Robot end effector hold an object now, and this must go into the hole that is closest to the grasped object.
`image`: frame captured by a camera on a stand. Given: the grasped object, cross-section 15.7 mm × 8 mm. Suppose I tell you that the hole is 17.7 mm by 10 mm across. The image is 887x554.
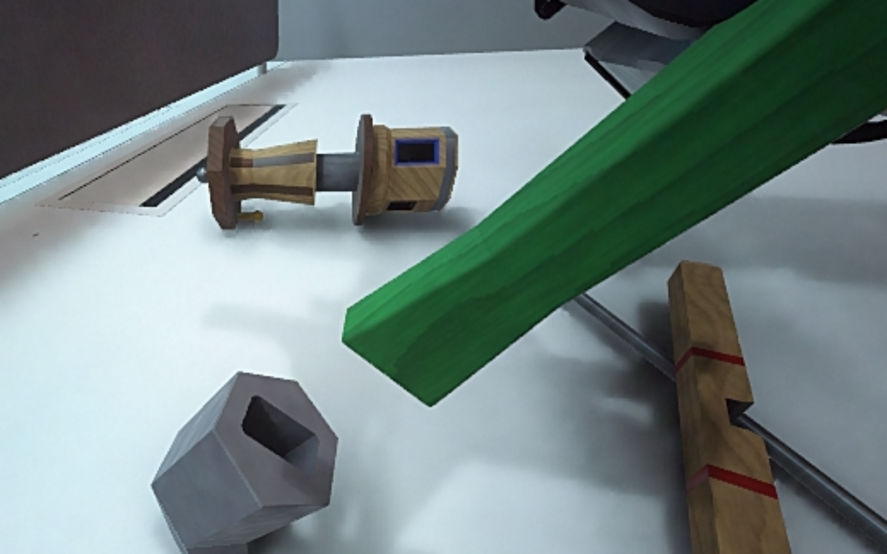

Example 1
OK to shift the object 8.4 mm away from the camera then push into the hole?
Yes. It's already straight, so go ahead.

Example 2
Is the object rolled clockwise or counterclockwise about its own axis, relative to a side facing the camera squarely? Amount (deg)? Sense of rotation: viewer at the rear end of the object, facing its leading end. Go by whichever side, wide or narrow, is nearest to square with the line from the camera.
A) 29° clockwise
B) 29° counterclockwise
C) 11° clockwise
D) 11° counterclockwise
B

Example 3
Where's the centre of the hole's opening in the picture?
(282, 434)

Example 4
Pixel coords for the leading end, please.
(384, 359)

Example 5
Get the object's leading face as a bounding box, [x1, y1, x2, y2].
[336, 309, 430, 413]

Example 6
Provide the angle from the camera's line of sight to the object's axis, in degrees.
62°

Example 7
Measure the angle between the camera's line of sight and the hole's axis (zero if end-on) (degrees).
44°

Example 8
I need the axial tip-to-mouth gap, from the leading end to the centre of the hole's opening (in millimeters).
33.0 mm

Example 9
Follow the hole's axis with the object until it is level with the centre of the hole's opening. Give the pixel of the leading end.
(255, 452)
